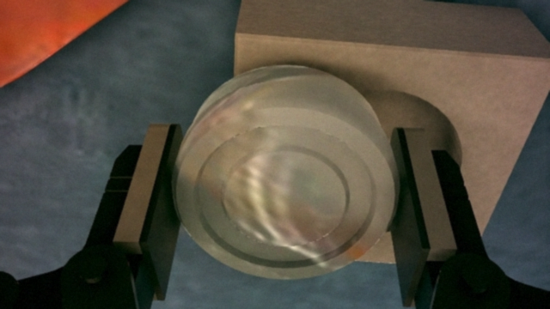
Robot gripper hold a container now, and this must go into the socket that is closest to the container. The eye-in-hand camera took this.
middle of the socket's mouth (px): [364, 170]
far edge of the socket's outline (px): [365, 235]
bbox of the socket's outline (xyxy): [270, 88, 461, 235]
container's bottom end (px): [286, 151]
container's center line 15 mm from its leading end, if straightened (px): [285, 188]
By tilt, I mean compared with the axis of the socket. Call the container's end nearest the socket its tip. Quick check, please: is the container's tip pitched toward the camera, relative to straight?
No
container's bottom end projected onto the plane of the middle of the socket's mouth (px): [286, 140]
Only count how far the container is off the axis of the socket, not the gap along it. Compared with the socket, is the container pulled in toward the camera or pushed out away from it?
Pulled in
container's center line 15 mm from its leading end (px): [285, 185]
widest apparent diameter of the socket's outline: 193 px
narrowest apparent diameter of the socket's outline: 145 px
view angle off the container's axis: 33.1°
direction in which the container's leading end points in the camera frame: [0.03, -0.55, 0.83]
